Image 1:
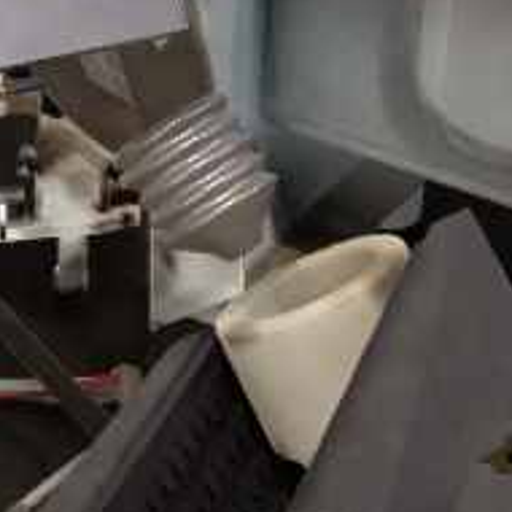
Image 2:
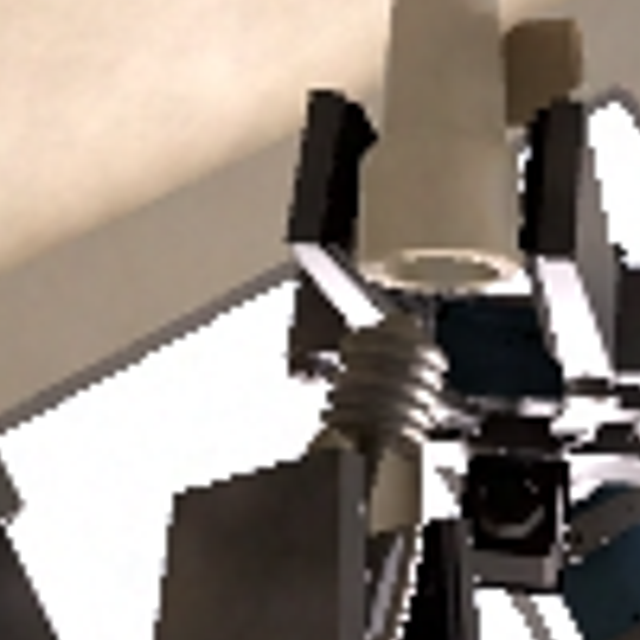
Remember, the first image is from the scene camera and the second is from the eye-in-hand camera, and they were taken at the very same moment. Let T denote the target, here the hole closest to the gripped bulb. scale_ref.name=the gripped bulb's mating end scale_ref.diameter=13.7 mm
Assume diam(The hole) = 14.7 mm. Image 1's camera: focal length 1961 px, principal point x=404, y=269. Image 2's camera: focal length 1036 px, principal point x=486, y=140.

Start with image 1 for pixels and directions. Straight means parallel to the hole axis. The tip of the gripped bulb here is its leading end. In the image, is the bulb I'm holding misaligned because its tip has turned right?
Yes
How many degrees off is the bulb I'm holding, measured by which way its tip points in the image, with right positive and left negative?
6.9°
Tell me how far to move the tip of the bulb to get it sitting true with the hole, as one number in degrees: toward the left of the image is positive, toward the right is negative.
6.9°
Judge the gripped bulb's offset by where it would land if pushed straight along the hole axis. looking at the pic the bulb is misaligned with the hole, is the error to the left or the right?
to the left
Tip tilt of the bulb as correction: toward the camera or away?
As correction, the tip should be tilted 12.5° away from the camera.
